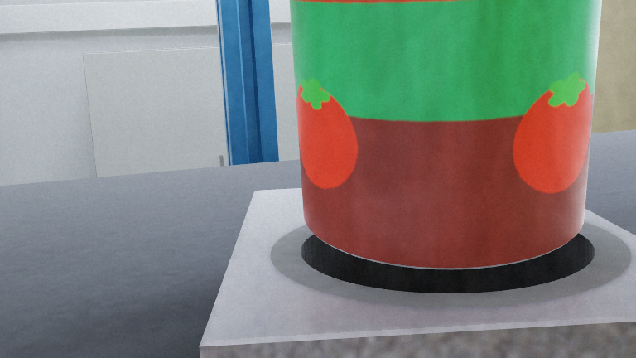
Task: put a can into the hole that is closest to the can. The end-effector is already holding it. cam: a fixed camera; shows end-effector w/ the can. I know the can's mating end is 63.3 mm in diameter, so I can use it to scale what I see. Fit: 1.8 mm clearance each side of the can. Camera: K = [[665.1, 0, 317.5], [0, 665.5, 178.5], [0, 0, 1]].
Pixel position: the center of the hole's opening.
(441, 243)
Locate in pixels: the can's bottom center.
(438, 208)
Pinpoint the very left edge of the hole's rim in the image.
(303, 243)
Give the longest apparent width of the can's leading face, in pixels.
280 px
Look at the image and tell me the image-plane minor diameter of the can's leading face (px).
104 px
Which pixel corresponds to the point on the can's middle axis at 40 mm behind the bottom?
(439, 35)
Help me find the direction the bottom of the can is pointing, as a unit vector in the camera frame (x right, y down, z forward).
[0.05, 0.94, 0.33]
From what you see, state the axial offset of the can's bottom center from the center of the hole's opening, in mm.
8 mm
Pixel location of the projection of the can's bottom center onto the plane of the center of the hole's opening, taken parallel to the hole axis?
(439, 243)
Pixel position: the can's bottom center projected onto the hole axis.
(441, 208)
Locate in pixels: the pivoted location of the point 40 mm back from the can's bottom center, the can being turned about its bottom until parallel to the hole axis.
(435, 34)
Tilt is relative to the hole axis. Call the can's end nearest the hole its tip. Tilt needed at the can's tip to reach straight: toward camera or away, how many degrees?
Toward, 9°
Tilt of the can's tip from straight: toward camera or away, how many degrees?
Away, 9°
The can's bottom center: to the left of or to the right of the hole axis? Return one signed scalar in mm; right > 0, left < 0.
-1
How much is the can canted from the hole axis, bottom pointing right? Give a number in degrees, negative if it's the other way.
-1
